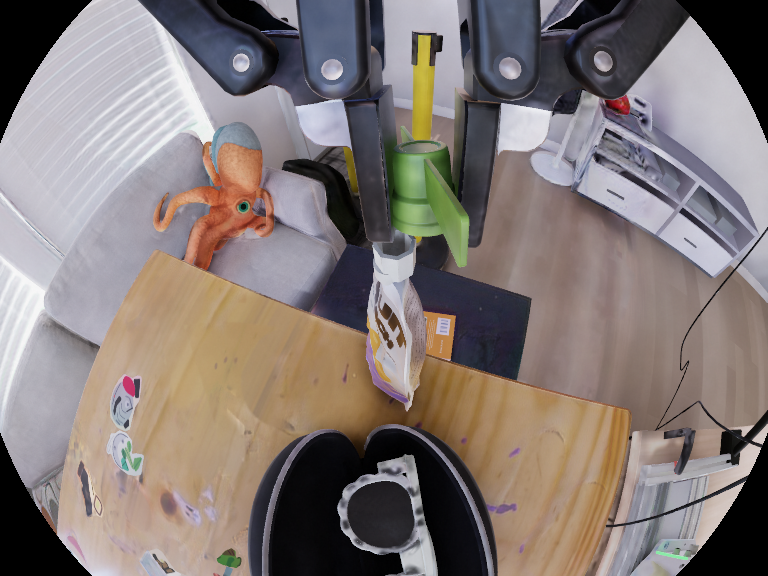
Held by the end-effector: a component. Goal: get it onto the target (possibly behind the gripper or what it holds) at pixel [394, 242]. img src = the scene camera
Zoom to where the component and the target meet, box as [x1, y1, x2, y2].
[320, 110, 500, 290]
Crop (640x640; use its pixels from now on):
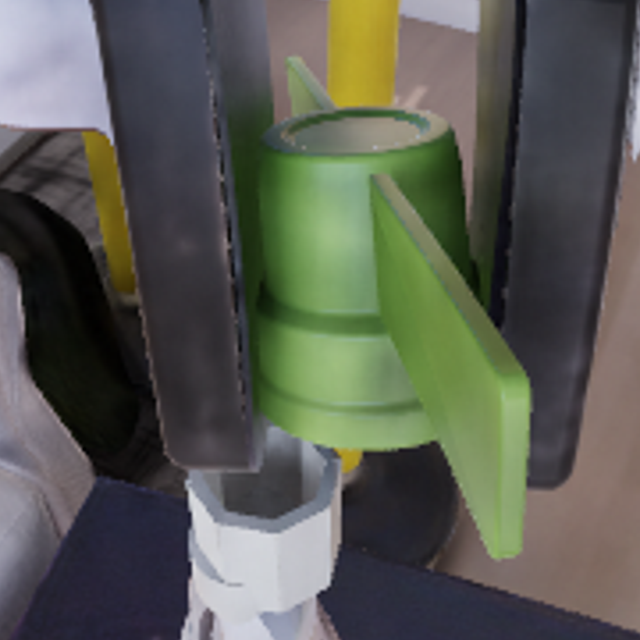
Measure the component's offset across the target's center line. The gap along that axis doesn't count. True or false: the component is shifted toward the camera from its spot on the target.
False
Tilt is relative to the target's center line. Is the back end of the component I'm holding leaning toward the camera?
No.
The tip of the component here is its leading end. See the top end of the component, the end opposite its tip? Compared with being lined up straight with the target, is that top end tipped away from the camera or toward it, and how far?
Away from the camera, 18 degrees.
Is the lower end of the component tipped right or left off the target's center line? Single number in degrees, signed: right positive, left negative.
6
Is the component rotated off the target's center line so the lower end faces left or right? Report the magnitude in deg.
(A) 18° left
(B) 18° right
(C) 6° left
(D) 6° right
D
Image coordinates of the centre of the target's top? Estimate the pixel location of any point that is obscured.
[264, 469]
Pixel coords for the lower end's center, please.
[377, 386]
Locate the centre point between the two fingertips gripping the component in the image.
[374, 405]
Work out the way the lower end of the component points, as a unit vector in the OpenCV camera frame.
[0.15, 0.72, 0.68]
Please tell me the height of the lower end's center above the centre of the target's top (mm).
8
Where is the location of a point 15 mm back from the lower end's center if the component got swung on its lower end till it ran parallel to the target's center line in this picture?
[387, 229]
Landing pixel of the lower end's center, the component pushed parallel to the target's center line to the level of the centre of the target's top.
[372, 451]
